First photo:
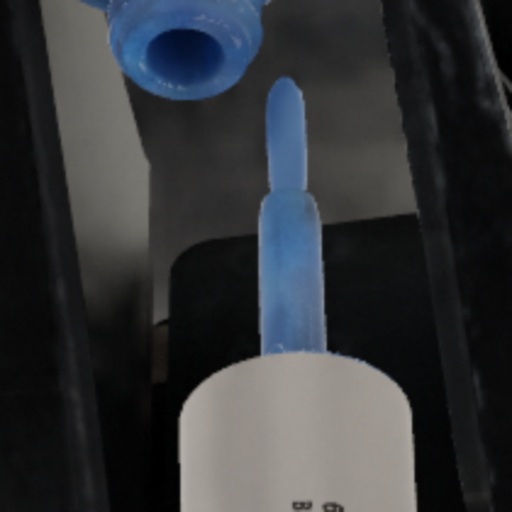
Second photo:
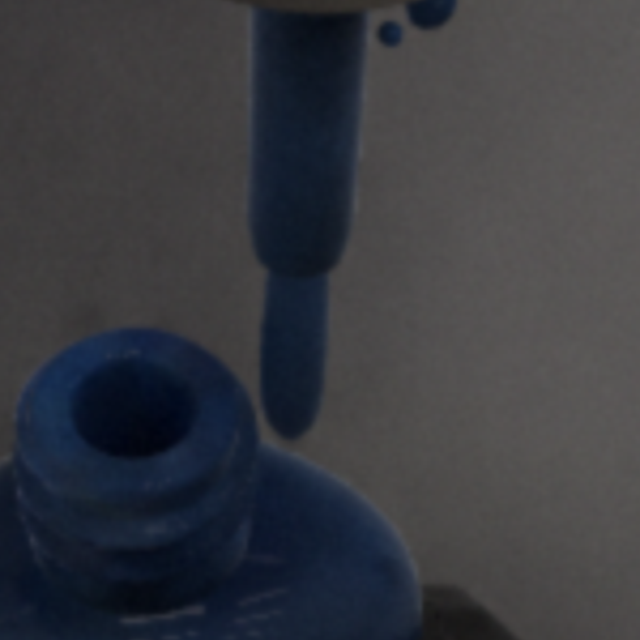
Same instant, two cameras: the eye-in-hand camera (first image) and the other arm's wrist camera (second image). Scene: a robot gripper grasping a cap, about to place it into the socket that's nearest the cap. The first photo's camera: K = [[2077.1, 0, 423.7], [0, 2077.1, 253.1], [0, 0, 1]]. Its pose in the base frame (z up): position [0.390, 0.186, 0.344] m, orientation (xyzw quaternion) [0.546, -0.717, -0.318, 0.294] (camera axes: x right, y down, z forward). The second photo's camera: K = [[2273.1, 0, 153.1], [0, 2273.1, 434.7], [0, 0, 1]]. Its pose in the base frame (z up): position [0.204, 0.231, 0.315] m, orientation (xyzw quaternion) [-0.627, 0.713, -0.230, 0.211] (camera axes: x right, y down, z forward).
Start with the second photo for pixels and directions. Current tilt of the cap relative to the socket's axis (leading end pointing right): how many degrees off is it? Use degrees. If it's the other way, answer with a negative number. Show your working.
Leading end at [290, 430]
20 mm back along its center line: [304, 139]
If it were straight, that would be at [307, 147]
The difference has a component of 3.3 px left
At about 23.73 px/mm, that's 3.3 / 23.73 = 0.1 mm
Its tail end leans asin(0.1 / 20) = 0° that way
Answer: 0
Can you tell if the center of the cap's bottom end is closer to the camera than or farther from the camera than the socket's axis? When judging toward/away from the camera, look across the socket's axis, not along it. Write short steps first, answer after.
The second photo: leading end at [290, 430], socket at [133, 406]
The first photo: leading end at [284, 82], socket at [184, 57]
Let g be the gap along the axis, d the offset away from the second photo's camera, and s the offset to the right in the second photo
s ≈ 7.8 mm
In the second photo it looks -1.4 mm out along the axis: 0.6 g + 0.8 d - 0.05 s = -1.4
In the first photo it looks 2.1 mm out along the axis: 0.72 g - 0.69 d - 0.12 s = 2.1
Solving: g = 1.7 mm, d = -2.6 mm
Answer: Closer
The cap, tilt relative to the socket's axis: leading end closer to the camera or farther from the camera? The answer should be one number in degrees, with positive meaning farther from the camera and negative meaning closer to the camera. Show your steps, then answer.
Leading end at [290, 430]
20 mm back along its center line: [304, 139]
If it were straight, that would be at [307, 147]
The difference has a component of 8.0 px farther from the camera
At about 17.29 px/mm, that's 8.0 / 17.29 = 0.5 mm
Its tail end leans asin(0.5 / 20) = 1° that way, so its leading end points closer to the camera
Answer: -1
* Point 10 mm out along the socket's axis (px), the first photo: [185, 147]
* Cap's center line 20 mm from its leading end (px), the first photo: [290, 268]
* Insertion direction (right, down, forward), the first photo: [-0.08, -0.78, 0.62]
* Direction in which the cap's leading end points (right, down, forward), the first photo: [-0.07, -0.76, 0.64]
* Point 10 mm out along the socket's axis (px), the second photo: [129, 277]
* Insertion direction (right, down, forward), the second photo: [0.01, 0.59, 0.81]
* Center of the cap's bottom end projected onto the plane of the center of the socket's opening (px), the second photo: [289, 449]
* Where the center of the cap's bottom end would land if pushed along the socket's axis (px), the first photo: [283, 68]
